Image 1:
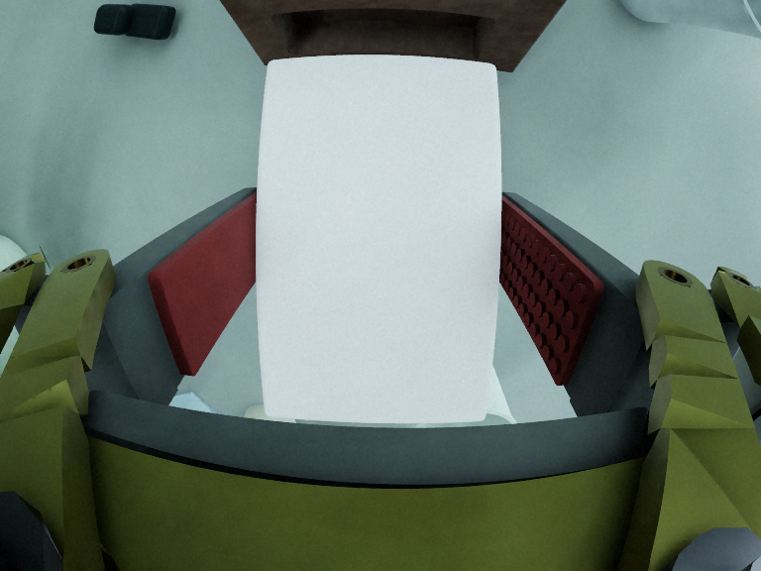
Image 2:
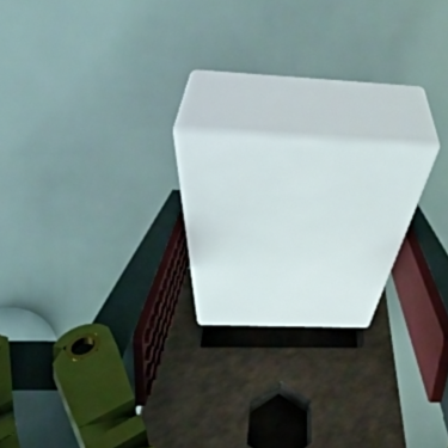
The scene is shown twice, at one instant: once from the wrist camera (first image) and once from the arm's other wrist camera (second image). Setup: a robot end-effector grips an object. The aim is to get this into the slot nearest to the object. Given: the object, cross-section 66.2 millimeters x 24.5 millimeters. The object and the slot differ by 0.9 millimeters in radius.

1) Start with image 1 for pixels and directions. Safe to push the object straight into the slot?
Yes. It's lined up and straight, so push it straight in.
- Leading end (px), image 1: (381, 71)
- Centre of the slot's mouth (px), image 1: (383, 32)
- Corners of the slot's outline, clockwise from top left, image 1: (269, 15), (497, 19), (477, 59), (289, 55)
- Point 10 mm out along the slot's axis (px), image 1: (382, 56)
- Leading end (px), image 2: (286, 296)
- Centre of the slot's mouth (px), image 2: (283, 314)
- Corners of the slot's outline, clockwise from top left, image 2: (206, 282), (359, 286), (364, 347), (196, 347)
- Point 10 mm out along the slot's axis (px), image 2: (285, 303)
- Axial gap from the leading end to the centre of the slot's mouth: 15.6 mm
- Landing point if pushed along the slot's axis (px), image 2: (283, 313)
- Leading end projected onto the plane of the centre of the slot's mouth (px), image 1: (383, 32)
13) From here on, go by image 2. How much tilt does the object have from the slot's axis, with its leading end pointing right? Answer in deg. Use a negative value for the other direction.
1
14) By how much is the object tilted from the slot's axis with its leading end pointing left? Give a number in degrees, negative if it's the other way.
-1
